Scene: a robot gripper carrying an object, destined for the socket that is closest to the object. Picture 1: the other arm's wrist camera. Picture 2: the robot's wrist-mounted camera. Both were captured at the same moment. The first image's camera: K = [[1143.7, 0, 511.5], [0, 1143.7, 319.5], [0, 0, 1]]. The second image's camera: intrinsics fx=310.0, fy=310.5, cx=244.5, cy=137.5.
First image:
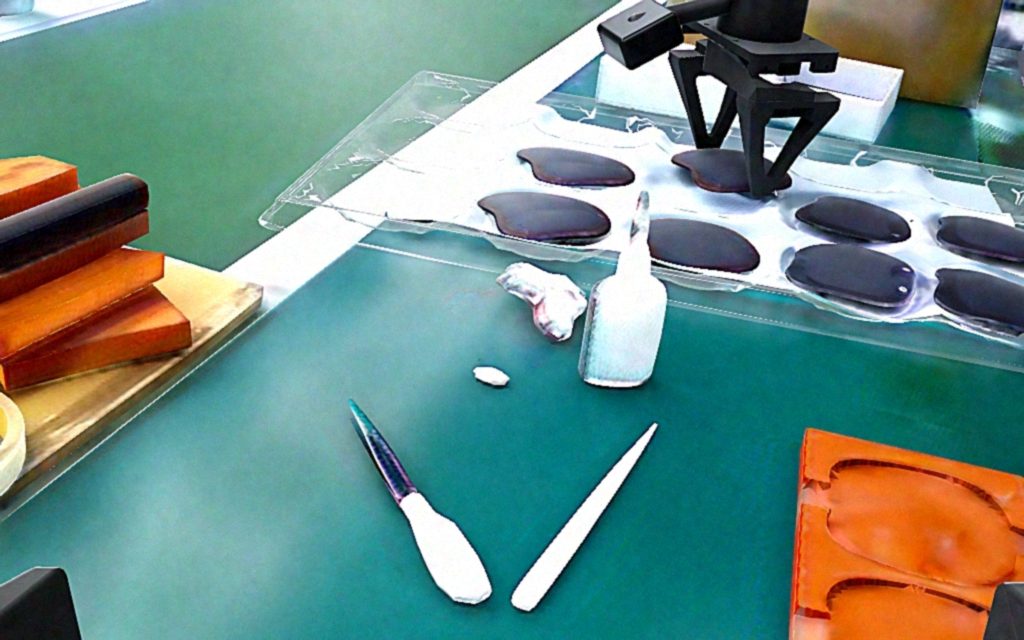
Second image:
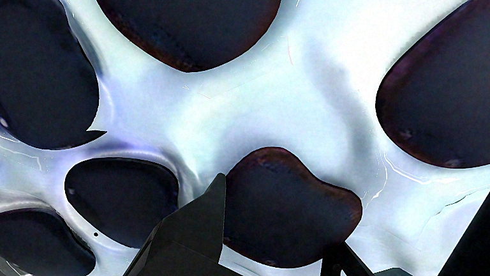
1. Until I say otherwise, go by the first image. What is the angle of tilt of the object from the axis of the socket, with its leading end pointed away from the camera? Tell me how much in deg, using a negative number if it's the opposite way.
1
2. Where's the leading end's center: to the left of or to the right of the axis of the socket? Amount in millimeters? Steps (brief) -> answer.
Leading end at (730, 173), socket at (709, 188)
Gap along the axis ≈ 5.4 mm
Pushed straight in, it lands at (728, 180)
Its miss has a component of 16.9 px to the right
Scale that way ≈ 1.45 px/mm
Offset = 16.9 / 1.45 = 11.7 mm
So: 11.7 mm right
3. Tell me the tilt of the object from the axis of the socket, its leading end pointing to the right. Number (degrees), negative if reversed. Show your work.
Leading end at (730, 173)
10 mm back along its center line: (732, 159)
If it were straight, that would be at (733, 159)
The difference has a component of 0.3 px to the left
At about 1.44 px/mm, that's 0.3 / 1.44 = 0.2 mm
Its back end leans asin(0.2 / 10) = 1° that way, so its leading end points to the right
So: 1
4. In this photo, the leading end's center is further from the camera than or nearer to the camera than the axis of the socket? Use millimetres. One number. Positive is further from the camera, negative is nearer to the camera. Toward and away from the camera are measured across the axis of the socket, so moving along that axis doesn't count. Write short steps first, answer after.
The first image: leading end at (730, 173), socket at (709, 188)
The second image: leading end at (279, 212), socket at (282, 169)
Let g be the gap along the axis, d the offset away from the first image's camera, and s the offset to the right in the first image
s ≈ 11.7 mm
In the first image it looks 13.0 mm out along the axis: 0.94 g + 0.34 d = 13.0
In the second image it looks 24.1 mm out along the axis: 0.61 g + 0.72 d + 0.33 s = 24.1
Solving: g = 5.3 mm, d = 23.6 mm
So: 23.6
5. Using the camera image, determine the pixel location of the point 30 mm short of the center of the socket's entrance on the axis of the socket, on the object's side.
(718, 147)
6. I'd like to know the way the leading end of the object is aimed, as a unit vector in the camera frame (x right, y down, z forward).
[-0.08, 0.87, 0.48]
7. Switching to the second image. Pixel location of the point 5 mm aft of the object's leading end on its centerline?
(279, 219)
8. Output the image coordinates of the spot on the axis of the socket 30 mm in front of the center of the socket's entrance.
(281, 210)
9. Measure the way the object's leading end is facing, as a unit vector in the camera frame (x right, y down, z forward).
[0.11, -0.50, 0.86]
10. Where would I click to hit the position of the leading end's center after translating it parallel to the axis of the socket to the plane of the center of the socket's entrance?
(279, 205)
